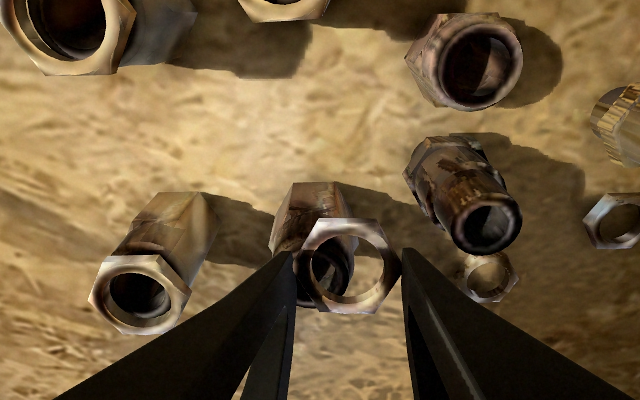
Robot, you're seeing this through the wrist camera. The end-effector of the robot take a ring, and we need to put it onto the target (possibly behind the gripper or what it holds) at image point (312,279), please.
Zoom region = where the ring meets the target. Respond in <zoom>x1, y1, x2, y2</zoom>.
<zoom>240, 110, 470, 340</zoom>
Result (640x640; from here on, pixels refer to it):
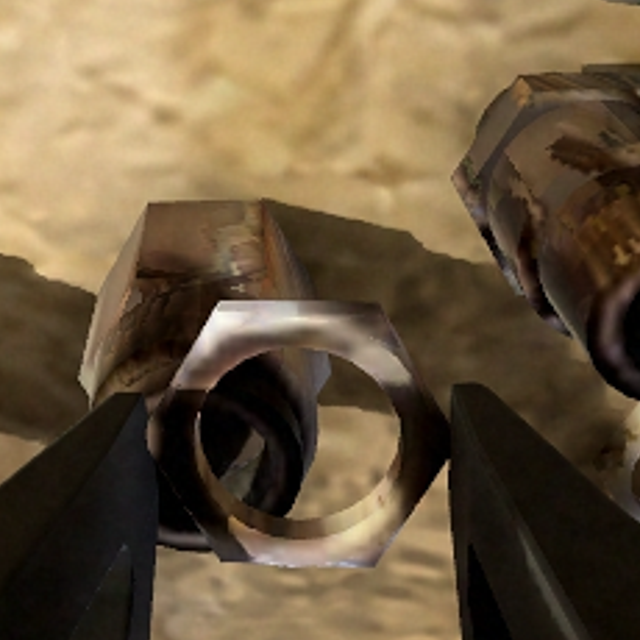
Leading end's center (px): (298, 428)
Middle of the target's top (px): (201, 470)
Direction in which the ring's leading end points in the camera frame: [0.08, -0.26, 0.96]
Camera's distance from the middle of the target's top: 12.2 cm
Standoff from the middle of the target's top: 6.4 mm
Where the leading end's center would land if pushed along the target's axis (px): (294, 393)
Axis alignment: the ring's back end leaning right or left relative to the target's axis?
Left
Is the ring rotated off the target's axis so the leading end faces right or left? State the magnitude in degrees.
Right, 4°
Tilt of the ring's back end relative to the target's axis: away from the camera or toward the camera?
Toward
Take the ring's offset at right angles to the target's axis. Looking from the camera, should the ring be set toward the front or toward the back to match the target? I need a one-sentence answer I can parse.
It should be set toward the back.
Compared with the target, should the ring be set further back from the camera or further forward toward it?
Further back
